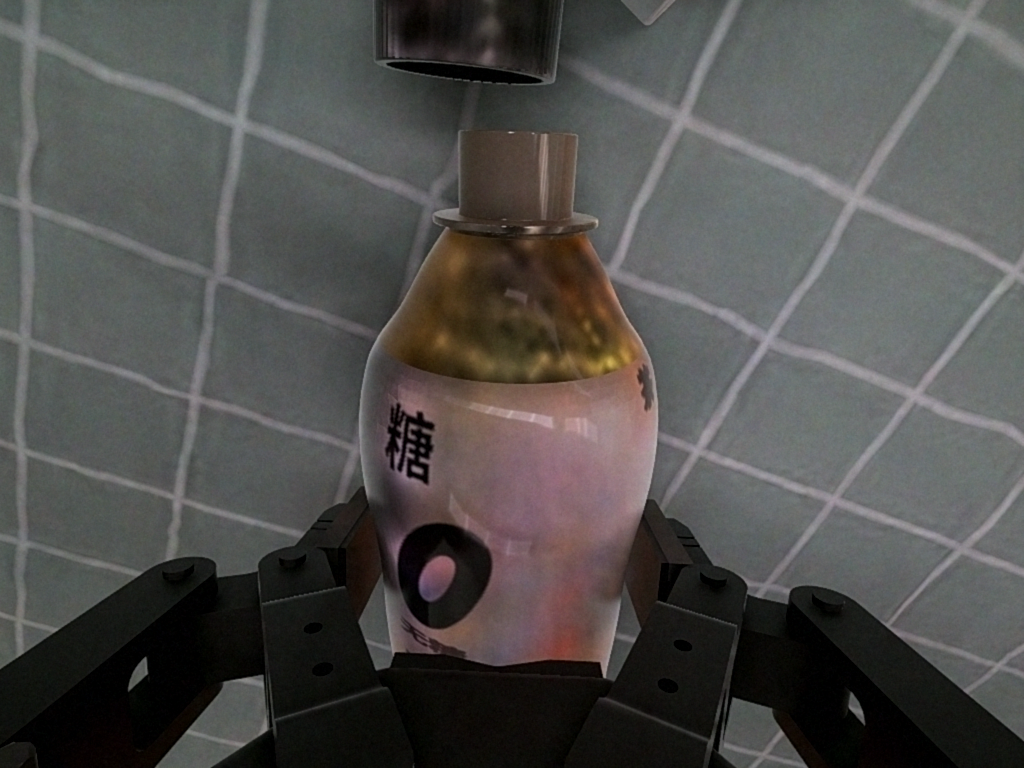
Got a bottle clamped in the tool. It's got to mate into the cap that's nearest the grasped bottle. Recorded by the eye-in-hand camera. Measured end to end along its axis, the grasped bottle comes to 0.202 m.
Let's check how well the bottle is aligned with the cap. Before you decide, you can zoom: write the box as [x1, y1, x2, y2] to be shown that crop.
[270, 0, 900, 630]
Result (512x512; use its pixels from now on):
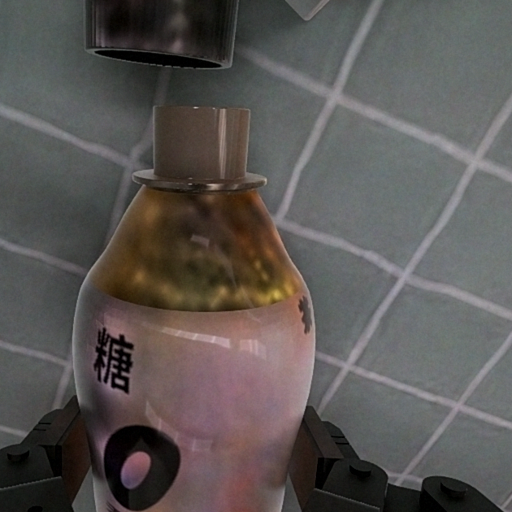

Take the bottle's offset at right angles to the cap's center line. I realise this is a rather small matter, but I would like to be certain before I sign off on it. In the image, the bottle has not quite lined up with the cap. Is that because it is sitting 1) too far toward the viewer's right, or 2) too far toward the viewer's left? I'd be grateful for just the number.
1

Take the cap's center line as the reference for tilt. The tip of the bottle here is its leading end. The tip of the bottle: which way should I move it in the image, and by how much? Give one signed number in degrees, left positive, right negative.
-3°

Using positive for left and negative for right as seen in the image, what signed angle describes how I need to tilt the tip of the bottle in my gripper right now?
-3°

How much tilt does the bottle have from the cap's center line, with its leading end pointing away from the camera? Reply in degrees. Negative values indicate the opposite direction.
2

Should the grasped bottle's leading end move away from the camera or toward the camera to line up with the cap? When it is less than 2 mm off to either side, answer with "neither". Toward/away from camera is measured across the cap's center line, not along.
neither

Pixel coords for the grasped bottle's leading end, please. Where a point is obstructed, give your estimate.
(201, 107)

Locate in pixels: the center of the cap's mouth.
(159, 59)

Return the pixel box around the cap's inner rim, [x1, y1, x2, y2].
[94, 49, 221, 67]

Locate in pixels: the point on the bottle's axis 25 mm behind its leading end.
(198, 218)

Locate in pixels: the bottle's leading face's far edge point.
(199, 108)

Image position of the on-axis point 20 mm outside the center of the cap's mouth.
(154, 155)

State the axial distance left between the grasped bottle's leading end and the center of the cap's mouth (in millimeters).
8.7

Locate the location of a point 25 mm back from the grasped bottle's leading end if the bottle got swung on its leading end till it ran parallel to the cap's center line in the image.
(192, 217)

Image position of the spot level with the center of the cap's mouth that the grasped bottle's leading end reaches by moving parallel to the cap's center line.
(205, 64)

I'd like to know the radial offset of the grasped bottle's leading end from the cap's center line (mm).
10.2
